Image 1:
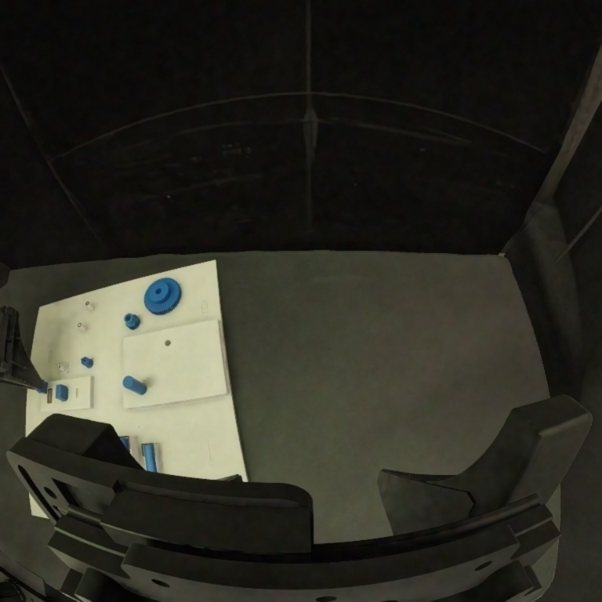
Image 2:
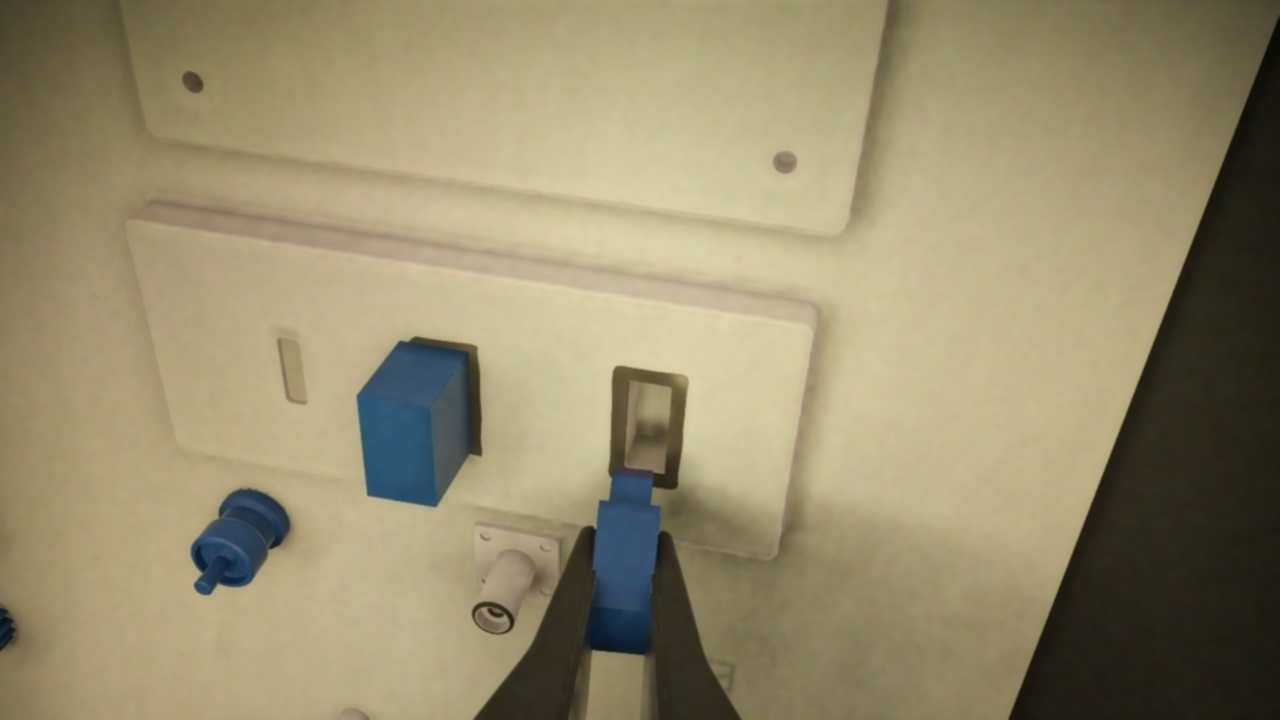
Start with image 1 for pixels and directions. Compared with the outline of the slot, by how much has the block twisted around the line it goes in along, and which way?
Clockwise, 2°.
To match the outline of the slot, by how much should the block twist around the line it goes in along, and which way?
Anticlockwise, 2°.
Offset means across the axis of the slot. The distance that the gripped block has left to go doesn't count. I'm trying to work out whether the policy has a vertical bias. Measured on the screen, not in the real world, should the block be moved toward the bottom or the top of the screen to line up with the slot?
Bottom
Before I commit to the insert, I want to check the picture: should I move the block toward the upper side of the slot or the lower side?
Move it toward the lower side in the picture.
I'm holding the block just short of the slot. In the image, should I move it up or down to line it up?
down
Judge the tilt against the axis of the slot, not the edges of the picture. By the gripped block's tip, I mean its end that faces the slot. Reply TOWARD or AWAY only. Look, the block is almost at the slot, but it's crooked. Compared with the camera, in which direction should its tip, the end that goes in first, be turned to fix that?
AWAY
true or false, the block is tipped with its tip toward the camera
true
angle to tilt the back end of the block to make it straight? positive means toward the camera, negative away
+9°
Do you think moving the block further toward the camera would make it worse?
No
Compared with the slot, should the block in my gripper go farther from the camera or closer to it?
It should go closer to the camera.
